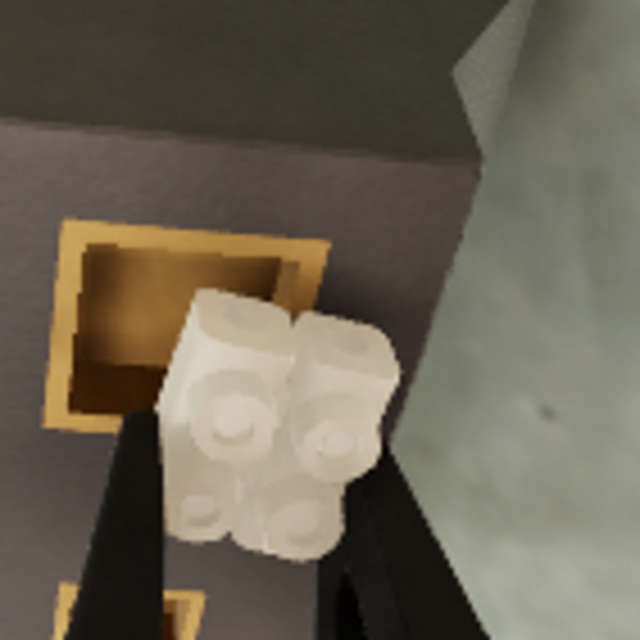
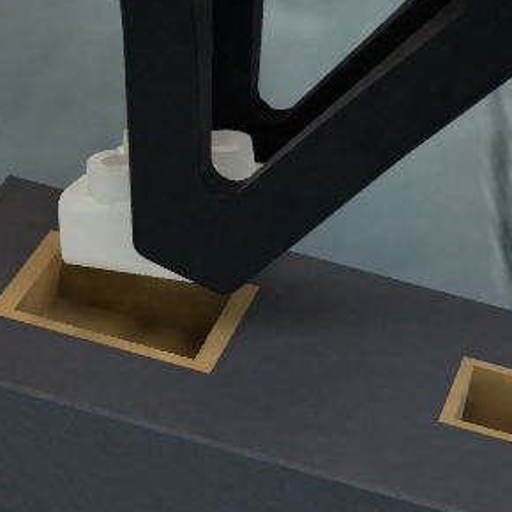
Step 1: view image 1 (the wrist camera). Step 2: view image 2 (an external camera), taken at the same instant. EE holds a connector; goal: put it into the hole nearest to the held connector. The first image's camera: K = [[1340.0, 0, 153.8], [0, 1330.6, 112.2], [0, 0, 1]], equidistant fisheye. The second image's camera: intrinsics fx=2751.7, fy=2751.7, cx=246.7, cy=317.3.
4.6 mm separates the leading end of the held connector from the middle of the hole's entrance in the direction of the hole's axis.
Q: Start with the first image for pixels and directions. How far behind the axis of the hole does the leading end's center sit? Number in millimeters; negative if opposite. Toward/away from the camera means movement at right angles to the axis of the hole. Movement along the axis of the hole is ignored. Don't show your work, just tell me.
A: +5.1
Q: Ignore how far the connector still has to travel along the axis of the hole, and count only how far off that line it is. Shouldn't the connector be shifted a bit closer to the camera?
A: Yes
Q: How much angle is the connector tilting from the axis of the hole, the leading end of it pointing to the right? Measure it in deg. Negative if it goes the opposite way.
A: -2
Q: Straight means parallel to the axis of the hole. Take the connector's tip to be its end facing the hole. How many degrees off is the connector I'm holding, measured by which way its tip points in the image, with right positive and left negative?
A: -2°
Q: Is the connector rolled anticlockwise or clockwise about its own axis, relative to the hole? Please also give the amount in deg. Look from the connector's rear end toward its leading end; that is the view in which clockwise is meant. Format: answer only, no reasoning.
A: clockwise, 10°
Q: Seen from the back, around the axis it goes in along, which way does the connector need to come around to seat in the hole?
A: Counterclockwise
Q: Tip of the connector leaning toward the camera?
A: No
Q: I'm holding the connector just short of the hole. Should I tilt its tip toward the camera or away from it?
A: Toward the camera.
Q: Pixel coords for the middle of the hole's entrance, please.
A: (178, 341)
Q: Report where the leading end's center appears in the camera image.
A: (254, 400)
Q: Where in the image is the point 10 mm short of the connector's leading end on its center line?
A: (264, 454)
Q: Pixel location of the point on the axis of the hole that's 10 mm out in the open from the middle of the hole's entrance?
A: (180, 408)
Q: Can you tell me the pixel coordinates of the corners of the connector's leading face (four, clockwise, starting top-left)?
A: (195, 285), (382, 328), (307, 502), (131, 467)
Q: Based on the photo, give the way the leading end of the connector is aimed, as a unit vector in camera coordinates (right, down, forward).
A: [-0.04, -0.36, 0.93]
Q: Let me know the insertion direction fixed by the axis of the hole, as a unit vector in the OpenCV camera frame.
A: [-0.01, -0.55, 0.84]
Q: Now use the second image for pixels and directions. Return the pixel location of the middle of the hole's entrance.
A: (127, 299)
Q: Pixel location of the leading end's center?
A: (175, 250)
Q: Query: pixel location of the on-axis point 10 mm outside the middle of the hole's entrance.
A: (138, 233)
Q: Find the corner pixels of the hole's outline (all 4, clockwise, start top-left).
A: (64, 242), (236, 288), (194, 359), (13, 309)
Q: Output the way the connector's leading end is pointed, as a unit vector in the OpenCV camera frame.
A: [0.04, 0.90, 0.43]
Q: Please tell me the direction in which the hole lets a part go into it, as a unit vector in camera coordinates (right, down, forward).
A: [-0.17, 0.87, 0.47]
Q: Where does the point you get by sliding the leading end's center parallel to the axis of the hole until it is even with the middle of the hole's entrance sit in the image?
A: (170, 279)
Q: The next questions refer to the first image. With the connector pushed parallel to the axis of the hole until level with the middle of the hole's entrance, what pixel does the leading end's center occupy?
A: (252, 370)
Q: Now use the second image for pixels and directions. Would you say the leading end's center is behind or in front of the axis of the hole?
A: behind
